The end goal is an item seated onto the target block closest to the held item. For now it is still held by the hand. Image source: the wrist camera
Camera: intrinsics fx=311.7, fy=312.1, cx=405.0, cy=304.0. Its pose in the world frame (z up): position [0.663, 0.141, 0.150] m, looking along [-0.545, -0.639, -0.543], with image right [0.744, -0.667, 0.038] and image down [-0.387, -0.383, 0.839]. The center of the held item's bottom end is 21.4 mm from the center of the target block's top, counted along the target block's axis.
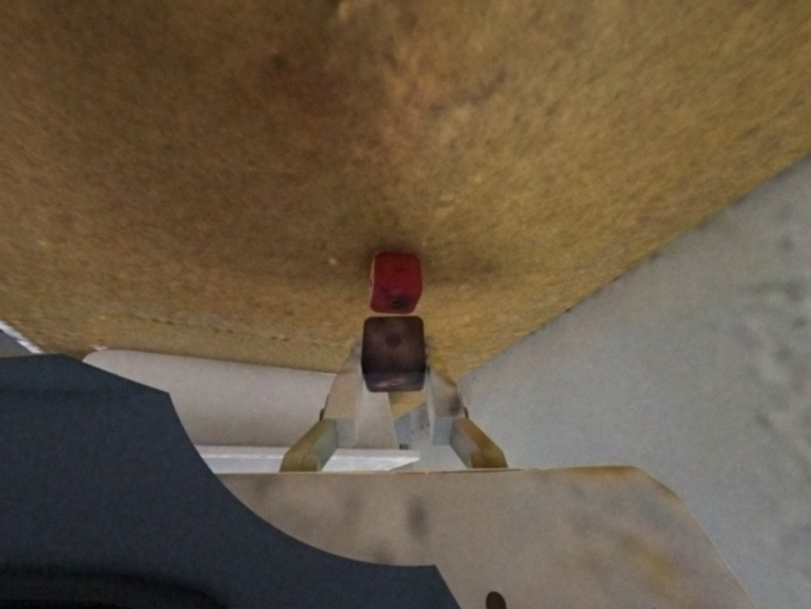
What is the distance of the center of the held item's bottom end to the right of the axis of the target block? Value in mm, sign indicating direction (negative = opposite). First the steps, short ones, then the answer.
Leading end at x=394, y=329, target block at x=395, y=303
Gap along the axis ≈ 21.4 mm
Pushed straight on, it lands at x=393, y=301
Its miss has a component of 1.1 px to the left
Scale that way ≈ 1.47 px/mm
Offset = 1.1 / 1.47 = 0.7 mm
So: -0.7

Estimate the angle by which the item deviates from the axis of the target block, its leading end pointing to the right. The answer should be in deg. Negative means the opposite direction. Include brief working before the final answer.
Leading end at x=394, y=329
30 mm back along its center line: x=394, y=373
If it were straight, that would be at x=395, y=374
The difference has a component of 0.9 px to the left
At about 1.71 px/mm, that's 0.9 / 1.71 = 0.5 mm
Its rear end leans asin(0.5 / 30) = 1° that way, so its leading end points to the right
So: 1

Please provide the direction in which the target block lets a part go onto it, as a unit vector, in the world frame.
[0.00, 0.00, -1.00]

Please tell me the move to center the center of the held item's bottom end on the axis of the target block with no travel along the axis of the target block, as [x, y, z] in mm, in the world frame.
[-0.7, -1.9, 0.0]

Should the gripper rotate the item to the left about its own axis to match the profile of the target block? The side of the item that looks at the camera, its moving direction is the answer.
no

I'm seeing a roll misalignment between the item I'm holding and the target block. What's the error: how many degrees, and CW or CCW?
12° CCW

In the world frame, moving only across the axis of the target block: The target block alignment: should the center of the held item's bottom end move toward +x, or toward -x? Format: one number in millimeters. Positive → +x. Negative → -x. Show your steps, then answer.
Move to the right ≈ 0.8 mm, along [0.73, -0.68, 0.00]
Move away from the viewer ≈ 1.9 mm, along [-0.68, -0.73, 0.00]
x: 0.8 × 0.73 + 1.9 × -0.68 = -0.7 mm
So: -0.7

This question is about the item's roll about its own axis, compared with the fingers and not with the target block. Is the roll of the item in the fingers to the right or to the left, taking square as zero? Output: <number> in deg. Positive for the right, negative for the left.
-3

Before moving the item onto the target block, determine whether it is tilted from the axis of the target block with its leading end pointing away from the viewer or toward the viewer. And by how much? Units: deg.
3 deg away

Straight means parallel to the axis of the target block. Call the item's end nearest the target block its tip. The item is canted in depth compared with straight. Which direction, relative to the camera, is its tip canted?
Away from the camera
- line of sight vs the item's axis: 59 deg
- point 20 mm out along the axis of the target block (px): x=395, y=328
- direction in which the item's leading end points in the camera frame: [-0.02, -0.81, 0.58]
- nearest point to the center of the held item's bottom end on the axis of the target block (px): x=395, y=330
